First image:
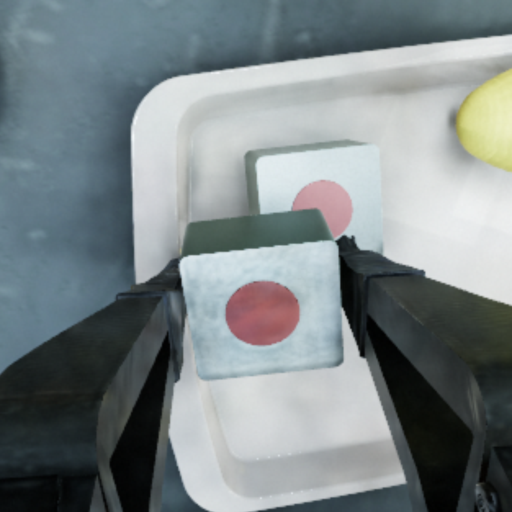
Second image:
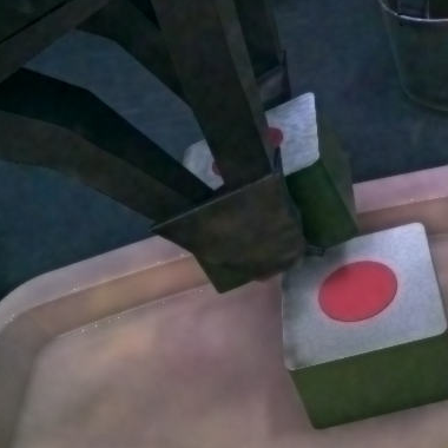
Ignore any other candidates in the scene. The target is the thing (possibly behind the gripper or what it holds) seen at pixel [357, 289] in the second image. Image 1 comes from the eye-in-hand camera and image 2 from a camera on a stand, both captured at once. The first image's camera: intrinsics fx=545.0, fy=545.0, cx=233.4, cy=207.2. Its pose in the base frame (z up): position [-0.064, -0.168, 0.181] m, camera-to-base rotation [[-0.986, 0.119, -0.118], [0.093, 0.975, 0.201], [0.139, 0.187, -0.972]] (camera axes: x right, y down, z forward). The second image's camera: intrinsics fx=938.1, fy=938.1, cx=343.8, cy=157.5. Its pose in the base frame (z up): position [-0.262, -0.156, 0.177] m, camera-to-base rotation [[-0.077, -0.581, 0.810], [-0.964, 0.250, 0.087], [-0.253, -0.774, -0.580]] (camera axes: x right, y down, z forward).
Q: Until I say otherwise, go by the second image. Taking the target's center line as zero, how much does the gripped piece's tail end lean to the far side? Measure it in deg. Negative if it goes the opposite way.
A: 9.4

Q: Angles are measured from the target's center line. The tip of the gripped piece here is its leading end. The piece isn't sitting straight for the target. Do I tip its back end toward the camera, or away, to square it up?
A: Toward

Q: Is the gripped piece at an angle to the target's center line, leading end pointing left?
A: no

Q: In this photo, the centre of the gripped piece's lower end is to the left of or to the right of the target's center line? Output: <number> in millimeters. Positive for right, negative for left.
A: -9.9

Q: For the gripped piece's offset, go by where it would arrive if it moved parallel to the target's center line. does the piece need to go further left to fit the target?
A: no

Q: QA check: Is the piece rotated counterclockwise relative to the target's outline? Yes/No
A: Yes

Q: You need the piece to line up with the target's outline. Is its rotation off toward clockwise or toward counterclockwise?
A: It's off toward counterclockwise.

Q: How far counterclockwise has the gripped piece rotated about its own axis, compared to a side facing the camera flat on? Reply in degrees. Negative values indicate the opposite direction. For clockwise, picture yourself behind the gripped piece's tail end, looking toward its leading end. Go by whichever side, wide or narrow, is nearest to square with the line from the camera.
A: -14.8

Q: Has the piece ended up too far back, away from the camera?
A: Yes

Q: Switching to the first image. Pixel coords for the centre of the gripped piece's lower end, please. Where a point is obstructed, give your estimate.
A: (259, 272)

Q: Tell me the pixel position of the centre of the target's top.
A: (322, 211)

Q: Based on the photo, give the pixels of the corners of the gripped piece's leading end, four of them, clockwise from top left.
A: (183, 221), (322, 206), (328, 319), (201, 333)

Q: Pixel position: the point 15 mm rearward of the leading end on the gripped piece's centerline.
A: (262, 300)

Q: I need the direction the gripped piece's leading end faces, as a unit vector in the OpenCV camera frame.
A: [-0.02, -0.36, 0.93]

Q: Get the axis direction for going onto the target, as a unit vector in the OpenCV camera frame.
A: [-0.14, -0.19, 0.97]

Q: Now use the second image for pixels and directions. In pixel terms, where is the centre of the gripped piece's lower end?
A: (287, 225)

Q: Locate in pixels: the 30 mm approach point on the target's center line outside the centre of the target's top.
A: (321, 189)

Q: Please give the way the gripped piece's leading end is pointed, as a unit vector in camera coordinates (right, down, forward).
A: [0.42, 0.79, 0.44]

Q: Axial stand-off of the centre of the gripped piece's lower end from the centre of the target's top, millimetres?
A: 6.0 mm

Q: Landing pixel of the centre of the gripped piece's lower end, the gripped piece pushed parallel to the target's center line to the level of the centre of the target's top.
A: (294, 242)

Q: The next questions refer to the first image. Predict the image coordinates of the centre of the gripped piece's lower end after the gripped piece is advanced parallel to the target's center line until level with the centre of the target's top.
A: (255, 266)

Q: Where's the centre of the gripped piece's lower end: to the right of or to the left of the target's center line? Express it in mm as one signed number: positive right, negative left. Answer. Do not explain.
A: -19.8
